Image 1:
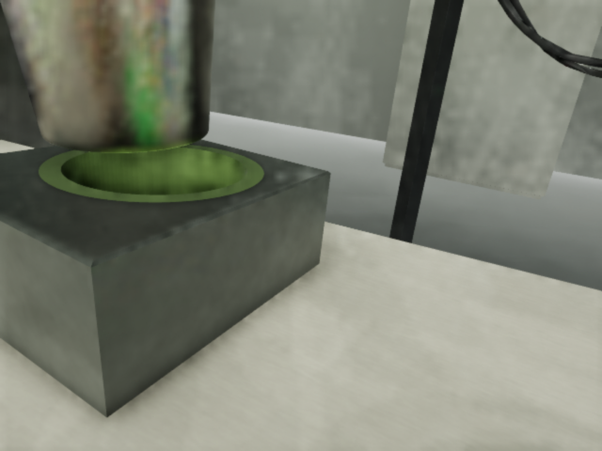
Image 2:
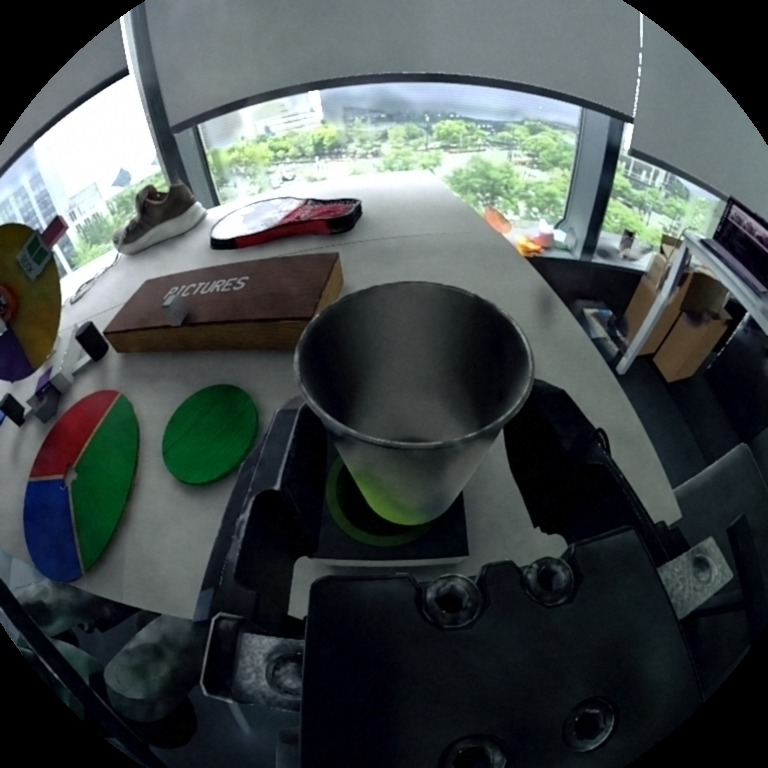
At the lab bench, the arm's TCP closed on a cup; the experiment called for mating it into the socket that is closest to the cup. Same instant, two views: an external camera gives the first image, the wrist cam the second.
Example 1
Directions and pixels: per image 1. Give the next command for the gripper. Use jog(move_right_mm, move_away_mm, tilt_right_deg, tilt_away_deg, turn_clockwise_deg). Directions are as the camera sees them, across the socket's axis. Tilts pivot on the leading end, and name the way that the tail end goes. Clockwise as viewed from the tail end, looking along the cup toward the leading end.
jog(7.5, -8.7, 3, 2, 0)
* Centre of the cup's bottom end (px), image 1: (130, 133)
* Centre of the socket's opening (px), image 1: (159, 166)
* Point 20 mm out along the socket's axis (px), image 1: (157, 93)
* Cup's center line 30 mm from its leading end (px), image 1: (117, 18)
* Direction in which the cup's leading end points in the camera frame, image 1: [-0.05, 0.90, 0.42]
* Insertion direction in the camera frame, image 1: [-0.09, 0.92, 0.38]
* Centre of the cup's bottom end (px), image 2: (410, 479)
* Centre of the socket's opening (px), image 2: (386, 486)
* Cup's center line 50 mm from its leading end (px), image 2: (412, 416)
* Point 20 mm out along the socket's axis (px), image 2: (383, 470)
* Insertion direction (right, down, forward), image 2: [0.07, 0.62, 0.78]
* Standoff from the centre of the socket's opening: 7.4 mm
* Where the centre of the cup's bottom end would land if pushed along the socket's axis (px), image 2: (410, 484)
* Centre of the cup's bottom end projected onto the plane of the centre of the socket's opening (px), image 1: (131, 158)
